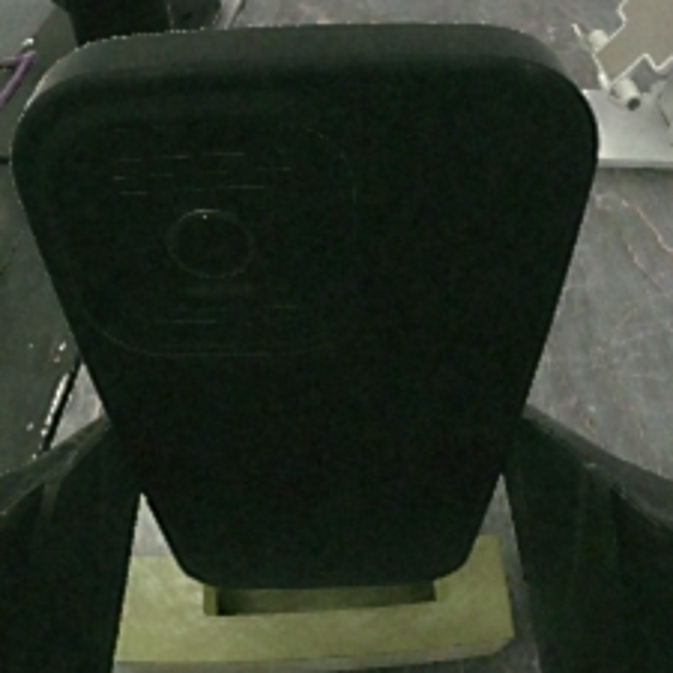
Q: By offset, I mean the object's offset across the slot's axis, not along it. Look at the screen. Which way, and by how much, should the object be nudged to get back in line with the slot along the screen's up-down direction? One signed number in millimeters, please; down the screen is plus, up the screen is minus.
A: -3 mm
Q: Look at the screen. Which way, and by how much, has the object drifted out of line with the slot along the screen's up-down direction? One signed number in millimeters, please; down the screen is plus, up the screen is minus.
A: +3 mm
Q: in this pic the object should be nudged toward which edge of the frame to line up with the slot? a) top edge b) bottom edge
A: a
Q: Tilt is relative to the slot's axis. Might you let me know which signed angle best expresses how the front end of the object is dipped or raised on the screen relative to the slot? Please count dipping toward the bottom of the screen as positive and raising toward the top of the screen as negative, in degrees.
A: +7°
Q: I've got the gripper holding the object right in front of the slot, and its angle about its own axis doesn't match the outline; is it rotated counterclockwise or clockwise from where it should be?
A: It's rotated 2° clockwise from where it should be.
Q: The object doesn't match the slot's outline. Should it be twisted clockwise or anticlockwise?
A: anticlockwise
